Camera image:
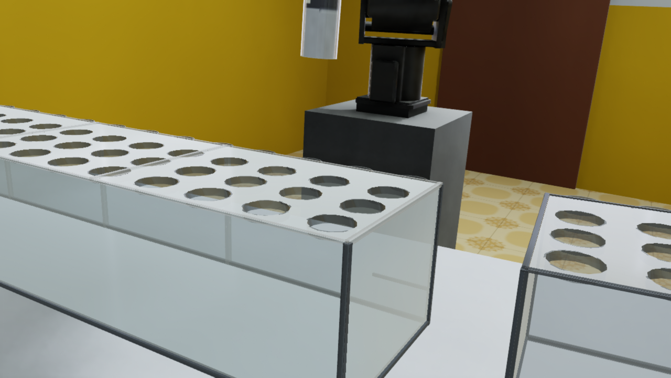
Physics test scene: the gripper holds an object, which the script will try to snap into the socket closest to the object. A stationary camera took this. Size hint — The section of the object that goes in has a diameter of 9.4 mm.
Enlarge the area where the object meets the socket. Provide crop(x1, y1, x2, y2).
crop(200, 0, 500, 300)
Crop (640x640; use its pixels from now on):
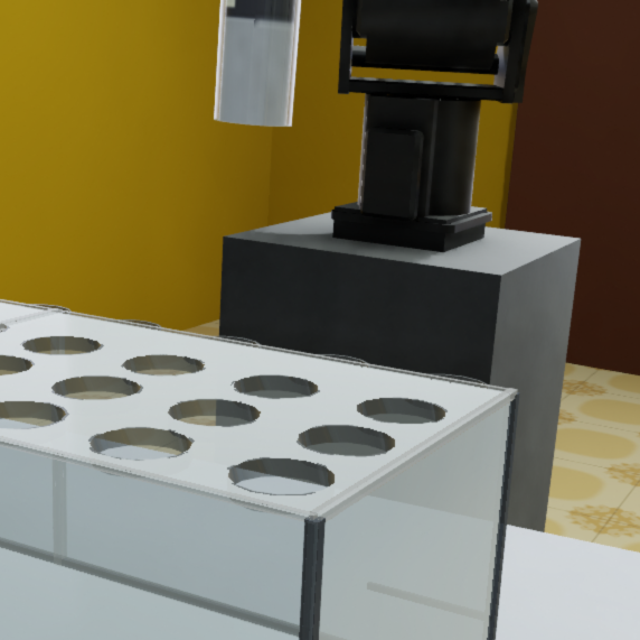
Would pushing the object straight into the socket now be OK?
Not yet. Shift the object 3 mm left and 4 mm towards the camera. Then push it straight in.
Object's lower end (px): (252, 122)
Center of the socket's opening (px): (214, 413)
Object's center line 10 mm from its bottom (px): (258, 36)
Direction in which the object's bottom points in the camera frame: [-0.08, 0.95, 0.30]
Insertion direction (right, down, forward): [-0.06, 0.96, 0.29]
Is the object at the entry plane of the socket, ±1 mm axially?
No
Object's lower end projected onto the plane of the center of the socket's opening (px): (239, 405)
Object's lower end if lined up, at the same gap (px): (226, 123)
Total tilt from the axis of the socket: 1°
